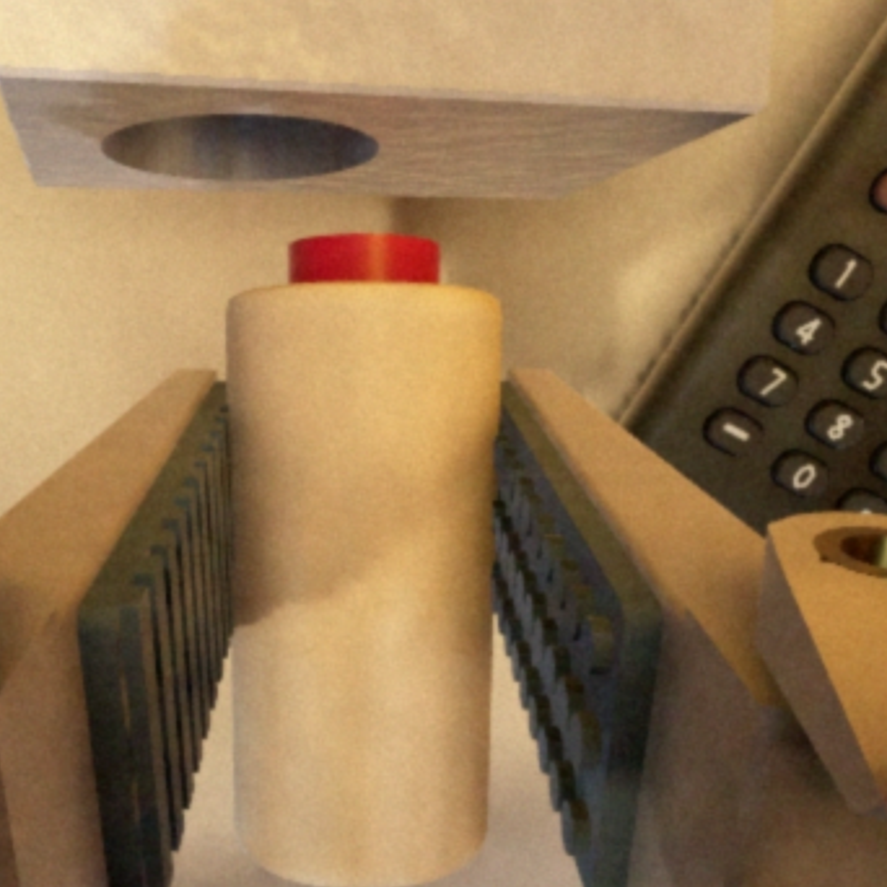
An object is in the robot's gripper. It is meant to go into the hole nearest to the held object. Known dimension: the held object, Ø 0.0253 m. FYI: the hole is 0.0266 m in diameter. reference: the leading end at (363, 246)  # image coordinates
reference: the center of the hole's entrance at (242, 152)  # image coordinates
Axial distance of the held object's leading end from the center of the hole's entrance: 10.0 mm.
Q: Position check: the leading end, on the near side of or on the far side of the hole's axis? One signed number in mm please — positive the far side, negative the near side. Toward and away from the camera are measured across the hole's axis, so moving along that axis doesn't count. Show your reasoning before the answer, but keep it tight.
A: Leading end at (363, 246), hole at (242, 152)
Gap along the axis ≈ 10.0 mm
Pushed straight in, it lands at (361, 130)
Its miss has a component of 20.6 px to the near side
Scale that way ≈ 2.68 px/mm
Offset = 20.6 / 2.68 = 7.7 mm
Answer: -7.7
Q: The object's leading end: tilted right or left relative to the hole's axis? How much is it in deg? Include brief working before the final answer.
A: Leading end at (363, 246)
50 mm back along its center line: (361, 768)
If it were straight, that would be at (373, 765)
The difference has a component of 12.4 px left
At about 9.96 px/mm, that's 12.4 / 9.96 = 1.2 mm
Its rear end leans asin(1.2 / 50) = 1° that way, so its leading end points right
Answer: Right, 1°
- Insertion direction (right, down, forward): [-0.02, -0.98, -0.19]
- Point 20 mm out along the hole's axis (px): (250, 363)
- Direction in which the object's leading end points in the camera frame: [0.00, -0.99, -0.17]
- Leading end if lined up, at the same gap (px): (246, 259)
